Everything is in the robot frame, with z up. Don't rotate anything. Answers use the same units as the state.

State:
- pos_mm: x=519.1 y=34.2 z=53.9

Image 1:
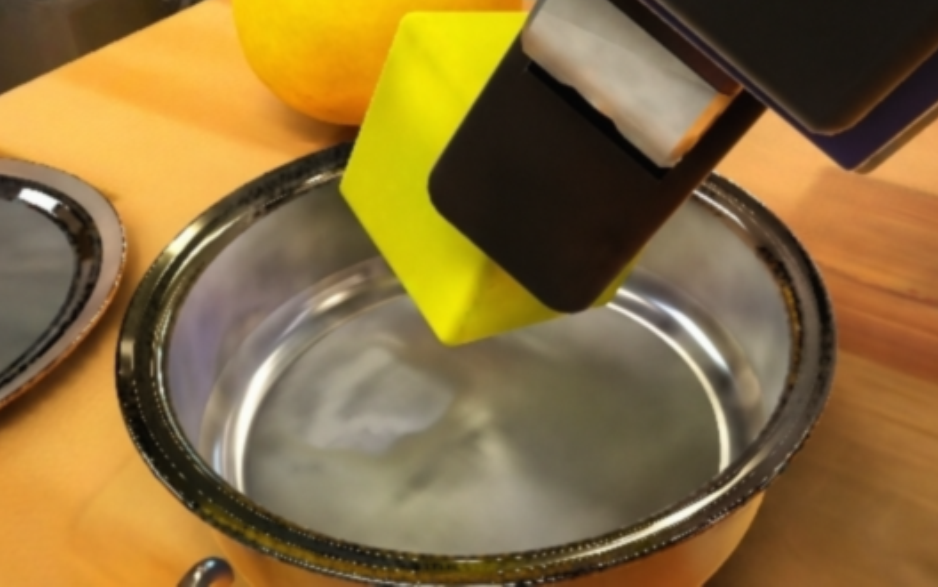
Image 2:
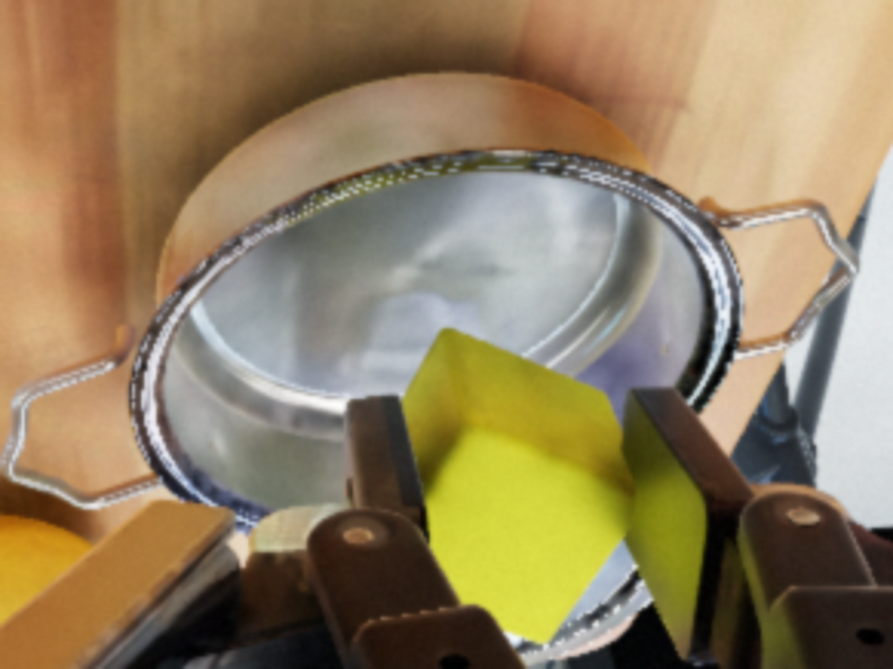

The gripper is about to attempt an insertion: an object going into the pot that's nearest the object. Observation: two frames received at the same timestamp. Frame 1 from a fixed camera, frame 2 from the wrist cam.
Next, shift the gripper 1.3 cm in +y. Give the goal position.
x=519.1 y=47.2 z=53.9
